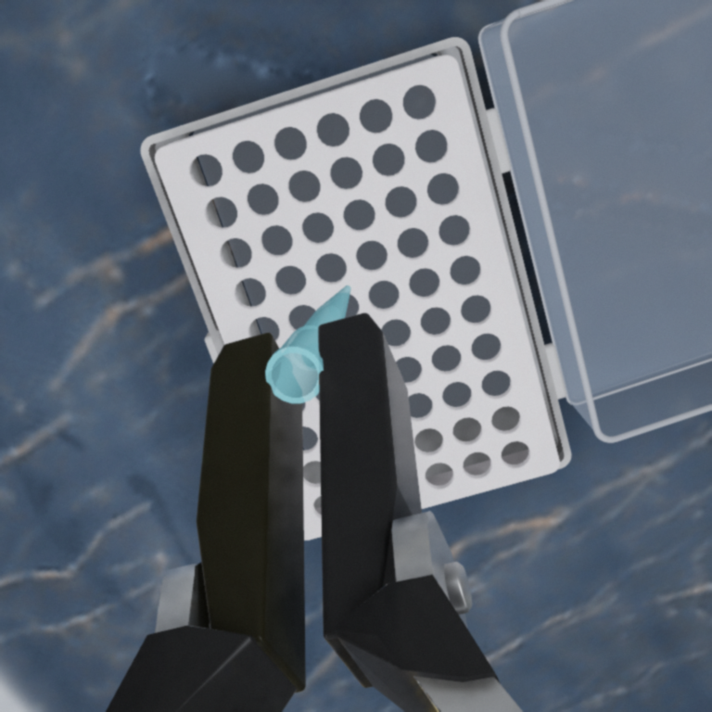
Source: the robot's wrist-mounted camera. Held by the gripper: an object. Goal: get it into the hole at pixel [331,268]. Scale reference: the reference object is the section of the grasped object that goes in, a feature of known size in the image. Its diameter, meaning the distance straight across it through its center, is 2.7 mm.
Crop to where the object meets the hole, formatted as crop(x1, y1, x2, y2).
crop(320, 250, 420, 350)
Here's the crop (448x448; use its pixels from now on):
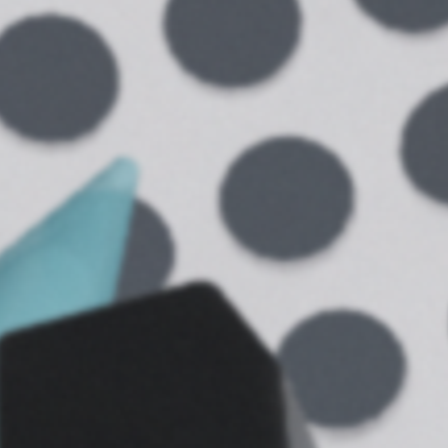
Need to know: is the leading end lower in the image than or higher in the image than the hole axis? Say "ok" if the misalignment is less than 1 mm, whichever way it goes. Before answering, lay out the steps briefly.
Leading end at [124, 171], hole at [49, 83]
Gap along the axis ≈ 11.9 mm
Pushed straight in, it lands at [125, 118]
Its miss has a component of 34.9 px down in the image
Scale that way ≈ 17.63 px/mm
Offset = 34.9 / 17.63 = 2.0 mm
Final answer: Lower
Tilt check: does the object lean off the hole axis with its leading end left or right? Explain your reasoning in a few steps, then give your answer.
Leading end at [124, 171]
30 mm back along its center line: [43, 300]
If it were straight, that would be at [122, 338]
The difference has a component of 78.3 px left
At about 22.21 px/mm, that's 78.3 / 22.21 = 3.5 mm
Its rear end leans asin(3.5 / 30) = 7° that way, so its leading end points right
Final answer: Right
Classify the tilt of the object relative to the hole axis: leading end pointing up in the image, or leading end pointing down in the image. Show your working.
Leading end at [124, 171]
30 mm back along its center line: [43, 300]
If it were straight, that would be at [122, 338]
The difference has a component of 35.9 px up in the image
At about 21.3 px/mm, that's 35.9 / 21.3 = 1.7 mm
Its rear end leans asin(1.7 / 30) = 3° that way, so its leading end points down in the image
Final answer: Down
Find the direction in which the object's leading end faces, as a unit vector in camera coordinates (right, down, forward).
[0.11, -0.27, 0.96]
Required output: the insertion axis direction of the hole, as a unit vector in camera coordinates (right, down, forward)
[-0.01, -0.33, 0.95]
